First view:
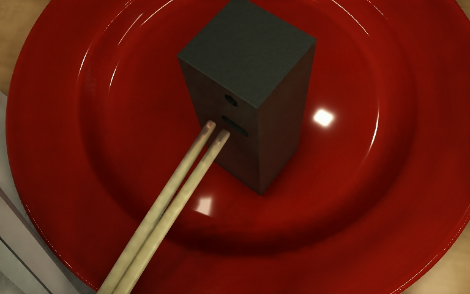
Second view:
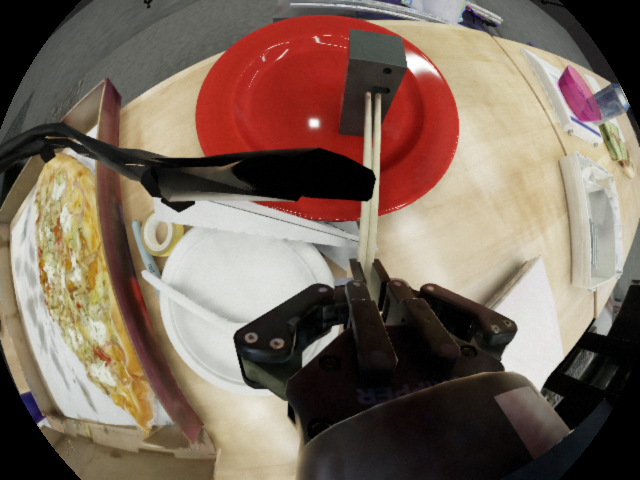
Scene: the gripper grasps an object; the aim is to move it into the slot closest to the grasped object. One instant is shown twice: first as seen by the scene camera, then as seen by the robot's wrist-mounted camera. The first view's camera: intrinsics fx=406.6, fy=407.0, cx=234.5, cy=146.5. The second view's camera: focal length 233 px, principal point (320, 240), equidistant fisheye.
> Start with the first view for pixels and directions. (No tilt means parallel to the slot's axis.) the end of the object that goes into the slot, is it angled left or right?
left

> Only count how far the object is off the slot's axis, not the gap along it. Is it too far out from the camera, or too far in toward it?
Too far out from the camera, 3 mm.

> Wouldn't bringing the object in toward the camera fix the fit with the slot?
Yes

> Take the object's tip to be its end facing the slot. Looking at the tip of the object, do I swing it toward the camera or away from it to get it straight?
Away

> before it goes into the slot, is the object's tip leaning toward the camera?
yes

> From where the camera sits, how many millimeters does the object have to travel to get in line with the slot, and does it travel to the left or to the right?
4 mm, to the right

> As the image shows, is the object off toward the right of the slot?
No
